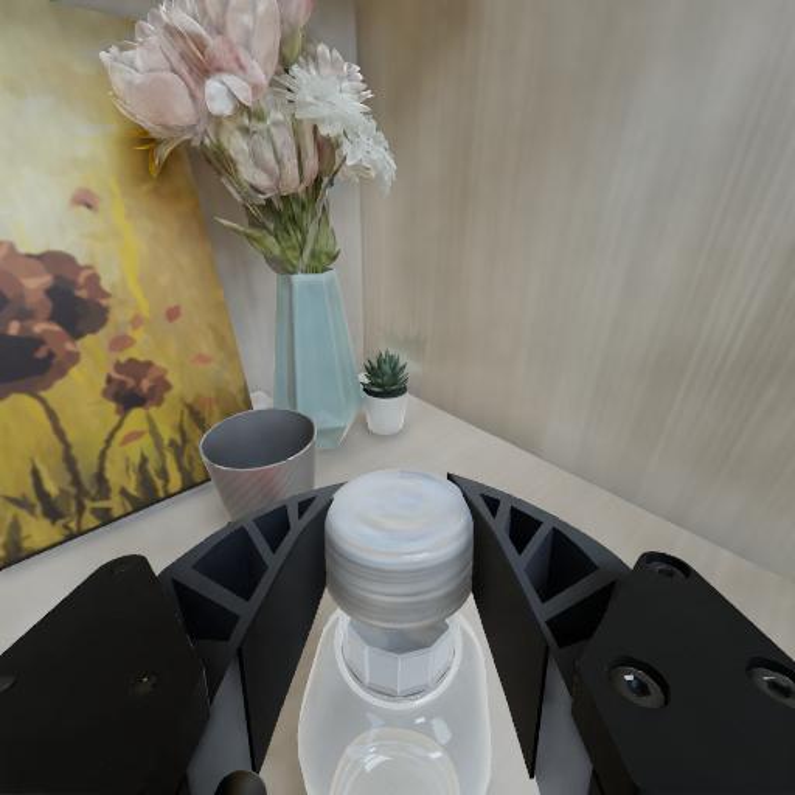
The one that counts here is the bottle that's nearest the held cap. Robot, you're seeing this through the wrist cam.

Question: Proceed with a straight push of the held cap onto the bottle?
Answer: Not yet. Tilt the held cap's tail end 8.7° to the near side, pivoting on its lower end. Shift the held cap 1.9 mm to the near side. Then slide it straight on.
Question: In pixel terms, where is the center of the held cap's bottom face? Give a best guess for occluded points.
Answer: (399, 567)
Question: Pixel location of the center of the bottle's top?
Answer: (399, 595)
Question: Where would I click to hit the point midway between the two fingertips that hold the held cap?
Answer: (399, 494)
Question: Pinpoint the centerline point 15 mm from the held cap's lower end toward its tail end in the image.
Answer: (399, 521)
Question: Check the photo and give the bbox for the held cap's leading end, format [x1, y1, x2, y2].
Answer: [325, 520, 474, 633]
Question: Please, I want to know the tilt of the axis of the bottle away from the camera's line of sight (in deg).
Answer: 35.1
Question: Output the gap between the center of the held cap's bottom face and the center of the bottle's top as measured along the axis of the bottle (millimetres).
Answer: 9.4
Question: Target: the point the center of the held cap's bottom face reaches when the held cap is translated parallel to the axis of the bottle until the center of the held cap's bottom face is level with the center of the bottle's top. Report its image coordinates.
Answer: (399, 589)
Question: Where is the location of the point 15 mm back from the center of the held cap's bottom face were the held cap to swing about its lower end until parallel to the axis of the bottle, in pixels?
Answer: (400, 528)
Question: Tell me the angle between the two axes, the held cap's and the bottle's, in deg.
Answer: 8.8
